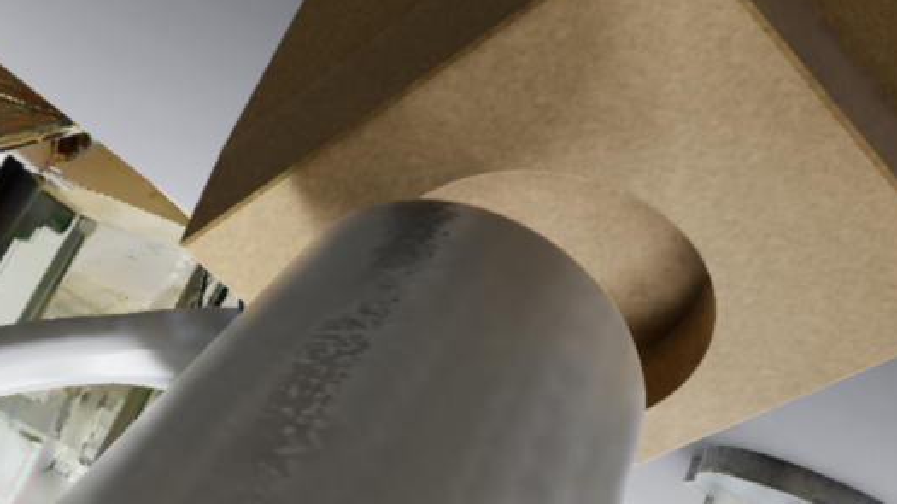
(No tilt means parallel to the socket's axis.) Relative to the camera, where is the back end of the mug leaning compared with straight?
Toward the camera

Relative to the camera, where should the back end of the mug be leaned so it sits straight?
Away from the camera

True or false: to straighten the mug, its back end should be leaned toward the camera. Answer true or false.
false

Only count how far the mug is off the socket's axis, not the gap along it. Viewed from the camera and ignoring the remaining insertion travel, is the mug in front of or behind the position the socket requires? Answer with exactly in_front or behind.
in_front

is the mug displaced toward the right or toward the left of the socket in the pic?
toward the left

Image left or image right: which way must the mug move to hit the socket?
Image right

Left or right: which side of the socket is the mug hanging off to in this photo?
left

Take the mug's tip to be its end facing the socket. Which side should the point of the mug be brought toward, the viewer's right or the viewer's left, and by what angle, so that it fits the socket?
The viewer's left, 13.1°

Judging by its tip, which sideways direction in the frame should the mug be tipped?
Left
